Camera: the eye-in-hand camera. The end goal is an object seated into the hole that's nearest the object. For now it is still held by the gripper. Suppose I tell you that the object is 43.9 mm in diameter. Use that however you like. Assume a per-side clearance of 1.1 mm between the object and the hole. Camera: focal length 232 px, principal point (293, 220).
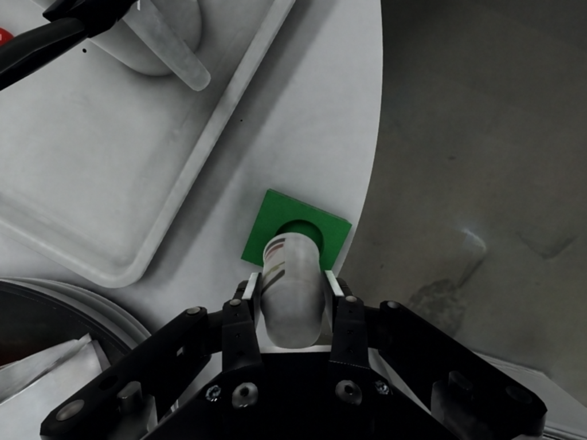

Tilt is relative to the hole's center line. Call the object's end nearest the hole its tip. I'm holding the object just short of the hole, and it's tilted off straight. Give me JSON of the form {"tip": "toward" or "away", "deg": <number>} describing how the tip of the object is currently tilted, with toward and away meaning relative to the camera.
{"tip": "toward", "deg": 16}
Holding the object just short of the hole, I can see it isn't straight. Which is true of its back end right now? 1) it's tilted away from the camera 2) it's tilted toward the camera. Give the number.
1
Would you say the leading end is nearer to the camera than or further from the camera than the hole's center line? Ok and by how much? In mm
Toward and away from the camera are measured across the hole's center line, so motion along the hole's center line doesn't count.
Further, 1 mm
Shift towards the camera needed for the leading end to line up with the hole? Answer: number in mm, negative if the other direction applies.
+1
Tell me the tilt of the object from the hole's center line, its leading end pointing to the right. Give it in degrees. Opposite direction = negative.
0
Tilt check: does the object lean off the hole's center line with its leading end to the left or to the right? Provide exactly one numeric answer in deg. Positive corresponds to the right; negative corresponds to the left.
0
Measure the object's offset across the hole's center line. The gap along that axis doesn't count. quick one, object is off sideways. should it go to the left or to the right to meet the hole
to the right
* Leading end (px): (291, 255)
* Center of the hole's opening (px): (298, 244)
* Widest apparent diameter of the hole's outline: 52 px
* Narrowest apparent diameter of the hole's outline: 49 px
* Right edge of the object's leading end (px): (318, 254)
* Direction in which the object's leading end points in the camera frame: [-0.03, -0.45, 0.89]
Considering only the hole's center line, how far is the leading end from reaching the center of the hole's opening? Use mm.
Unclear at this size: roughly 20 to 42 mm. A closer look would settle it.
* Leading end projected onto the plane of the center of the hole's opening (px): (291, 246)
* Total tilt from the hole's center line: 16°
